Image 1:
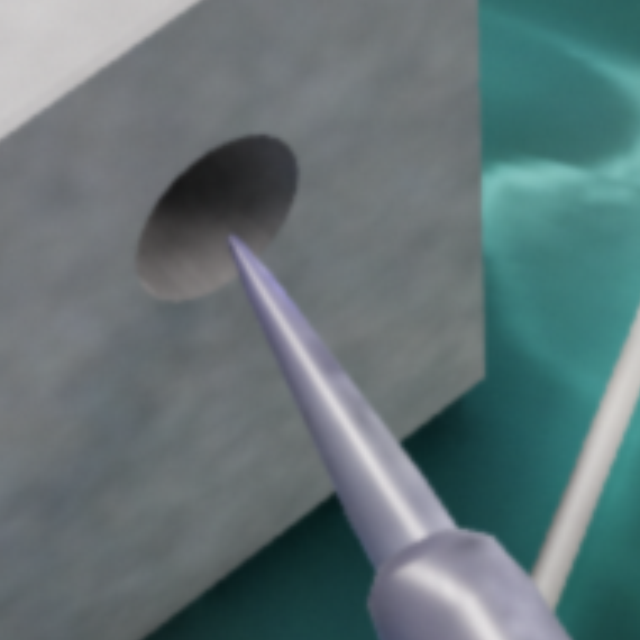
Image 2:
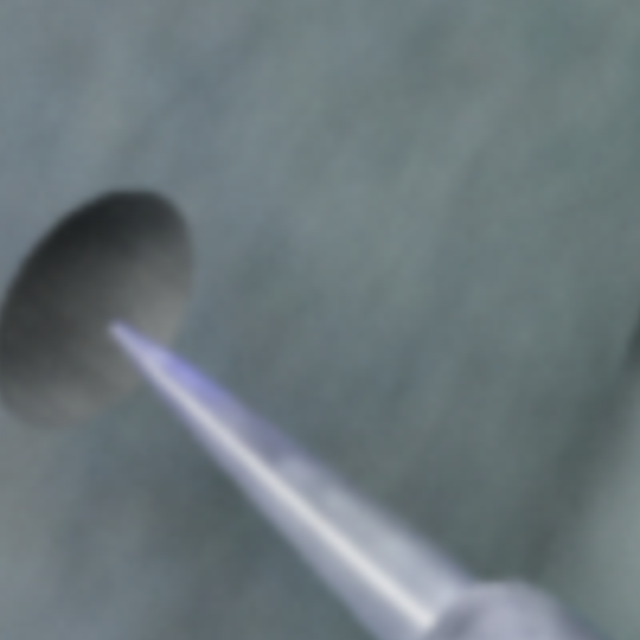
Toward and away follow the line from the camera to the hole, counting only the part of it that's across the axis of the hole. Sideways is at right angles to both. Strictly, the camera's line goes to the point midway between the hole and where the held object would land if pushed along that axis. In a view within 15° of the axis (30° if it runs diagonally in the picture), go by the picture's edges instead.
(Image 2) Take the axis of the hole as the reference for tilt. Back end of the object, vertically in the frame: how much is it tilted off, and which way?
6.9°, down

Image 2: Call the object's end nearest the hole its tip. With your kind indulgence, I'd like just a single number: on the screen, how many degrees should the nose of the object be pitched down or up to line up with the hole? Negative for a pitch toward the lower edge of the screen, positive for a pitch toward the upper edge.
-6.9°

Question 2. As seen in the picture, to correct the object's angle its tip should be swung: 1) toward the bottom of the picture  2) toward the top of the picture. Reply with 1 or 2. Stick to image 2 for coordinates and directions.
1

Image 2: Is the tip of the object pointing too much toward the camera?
Yes

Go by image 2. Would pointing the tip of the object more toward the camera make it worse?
Yes

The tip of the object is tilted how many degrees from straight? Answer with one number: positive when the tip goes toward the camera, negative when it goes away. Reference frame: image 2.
+13.0°
